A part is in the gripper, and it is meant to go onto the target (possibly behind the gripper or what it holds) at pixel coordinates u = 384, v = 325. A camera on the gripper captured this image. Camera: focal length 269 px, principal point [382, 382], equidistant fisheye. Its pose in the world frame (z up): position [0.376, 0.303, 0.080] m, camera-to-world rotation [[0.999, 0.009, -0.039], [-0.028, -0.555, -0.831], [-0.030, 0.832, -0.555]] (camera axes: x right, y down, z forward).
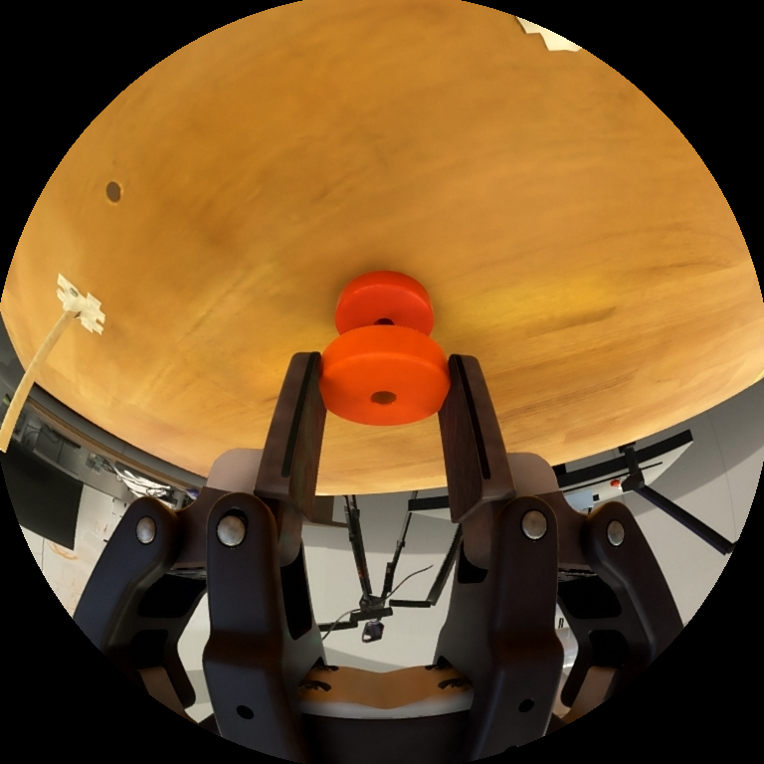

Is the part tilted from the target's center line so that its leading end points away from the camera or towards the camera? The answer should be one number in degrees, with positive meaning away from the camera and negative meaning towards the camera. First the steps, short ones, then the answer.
If it were straight, the part would be seen about 54° from end-on
It's seen about 53° from end-on
Its tail end leans 54 - 53 = 1° towards the camera, so its leading end points away from the camera
Answer: +1

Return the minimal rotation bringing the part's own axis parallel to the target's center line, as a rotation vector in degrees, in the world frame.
[0, -1, 0]

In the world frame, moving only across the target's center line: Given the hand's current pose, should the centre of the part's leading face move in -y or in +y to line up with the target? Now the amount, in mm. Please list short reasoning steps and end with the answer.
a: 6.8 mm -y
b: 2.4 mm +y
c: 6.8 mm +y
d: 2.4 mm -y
Move right ≈ -0.3 mm, along [1.00, -0.04, 0.00]
Move away from the camera ≈ 6.8 mm, along [-0.04, -1.00, 0.00]
y: -0.3 × -0.04 + 6.8 × -1.0 = -6.8 mm
Answer: a

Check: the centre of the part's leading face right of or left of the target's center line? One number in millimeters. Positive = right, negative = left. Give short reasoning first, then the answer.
Leading end at [383, 369], target at [384, 325]
Gap along the axis ≈ 24.8 mm
Pushed straight on, it lands at [385, 311]
Its miss has a component of 0.8 px right
Scale that way ≈ 2.82 px/mm
Offset = 0.8 / 2.82 = 0.3 mm
Answer: +0.3

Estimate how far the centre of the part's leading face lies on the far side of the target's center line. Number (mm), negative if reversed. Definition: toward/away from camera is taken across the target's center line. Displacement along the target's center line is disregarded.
-6.8

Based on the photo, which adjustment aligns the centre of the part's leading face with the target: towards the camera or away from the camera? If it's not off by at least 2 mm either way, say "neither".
away

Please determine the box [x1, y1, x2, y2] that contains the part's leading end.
[320, 323, 447, 401]

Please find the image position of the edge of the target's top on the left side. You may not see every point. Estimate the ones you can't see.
[334, 324]

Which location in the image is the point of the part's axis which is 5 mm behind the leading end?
[383, 384]

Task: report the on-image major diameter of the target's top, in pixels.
100

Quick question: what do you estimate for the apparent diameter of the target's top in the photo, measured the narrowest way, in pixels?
72

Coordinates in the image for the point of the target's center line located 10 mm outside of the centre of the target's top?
[383, 346]

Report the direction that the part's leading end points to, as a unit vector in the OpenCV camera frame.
[0.01, -0.83, 0.56]

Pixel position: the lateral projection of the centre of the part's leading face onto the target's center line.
[382, 382]
